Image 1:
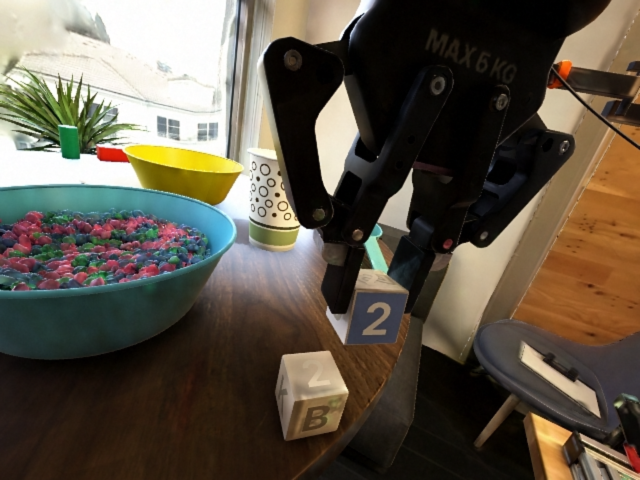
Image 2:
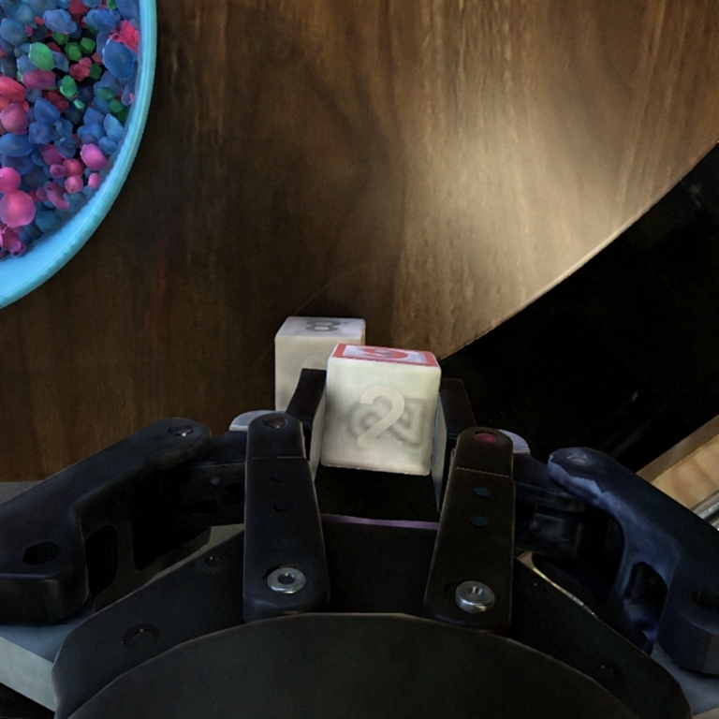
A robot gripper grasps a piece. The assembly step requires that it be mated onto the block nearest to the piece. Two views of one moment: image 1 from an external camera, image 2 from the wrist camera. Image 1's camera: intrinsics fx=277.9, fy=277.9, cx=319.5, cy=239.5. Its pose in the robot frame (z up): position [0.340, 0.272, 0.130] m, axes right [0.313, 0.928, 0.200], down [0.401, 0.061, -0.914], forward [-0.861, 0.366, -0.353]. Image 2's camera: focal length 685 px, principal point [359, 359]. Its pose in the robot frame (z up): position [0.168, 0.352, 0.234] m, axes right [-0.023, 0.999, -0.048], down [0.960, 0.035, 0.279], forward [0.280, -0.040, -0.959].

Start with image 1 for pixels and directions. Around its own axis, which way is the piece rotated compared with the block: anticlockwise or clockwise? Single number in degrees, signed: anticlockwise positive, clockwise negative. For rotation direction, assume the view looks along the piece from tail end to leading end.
-4
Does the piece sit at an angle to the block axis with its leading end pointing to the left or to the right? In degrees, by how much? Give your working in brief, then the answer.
Leading end at [358, 328]
20 mm back along its center line: [366, 294]
If it were straight, that would be at [368, 297]
The difference has a component of 2.7 px to the left
At about 1.96 px/mm, that's 2.7 / 1.96 = 1.4 mm
Its tail end leans asin(1.4 / 20) = 4° that way, so its leading end points to the right
Final answer: right, 4°
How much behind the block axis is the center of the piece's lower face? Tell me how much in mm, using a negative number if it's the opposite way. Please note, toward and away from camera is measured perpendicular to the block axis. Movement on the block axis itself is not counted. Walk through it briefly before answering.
Image 1: leading end at [358, 328], block at [314, 372]
Image 2: leading end at [380, 395], block at [317, 378]
Let g be the gap along the axis, d the offset away from image 1's camera, and s the offset to the right in image 1
s ≈ 16.3 mm
In image 1 it looks 27.0 mm out along the axis: 0.7 g + 0.71 d - 0.05 s = 27.0
In image 2 it looks -1.3 mm out along the axis: 0.32 g - 0.91 d + 0.25 s = -1.3
Solving: g = 24.9 mm, d = 14.7 mm
Final answer: +14.7
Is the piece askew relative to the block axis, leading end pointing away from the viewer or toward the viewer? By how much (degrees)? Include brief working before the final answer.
Leading end at [358, 328]
20 mm back along its center line: [366, 294]
If it were straight, that would be at [368, 297]
The difference has a component of 2.3 px away from the viewer
At about 0.95 px/mm, that's 2.3 / 0.95 = 2.4 mm
Its tail end leans asin(2.4 / 20) = 7° that way, so its leading end points toward the viewer
Final answer: toward, 7°
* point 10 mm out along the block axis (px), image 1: [318, 358]
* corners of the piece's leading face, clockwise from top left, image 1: [325, 314], [370, 314], [396, 344], [343, 346]
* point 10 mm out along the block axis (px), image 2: [314, 387]
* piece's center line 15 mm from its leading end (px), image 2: [380, 405]
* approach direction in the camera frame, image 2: [0.05, -0.28, 0.96]
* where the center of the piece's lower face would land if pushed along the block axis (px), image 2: [381, 371]
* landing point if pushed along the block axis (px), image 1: [348, 363]
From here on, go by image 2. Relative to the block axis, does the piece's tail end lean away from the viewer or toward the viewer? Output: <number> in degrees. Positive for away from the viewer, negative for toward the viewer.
-8
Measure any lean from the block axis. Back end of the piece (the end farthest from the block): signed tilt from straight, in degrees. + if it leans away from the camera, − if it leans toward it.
-8°
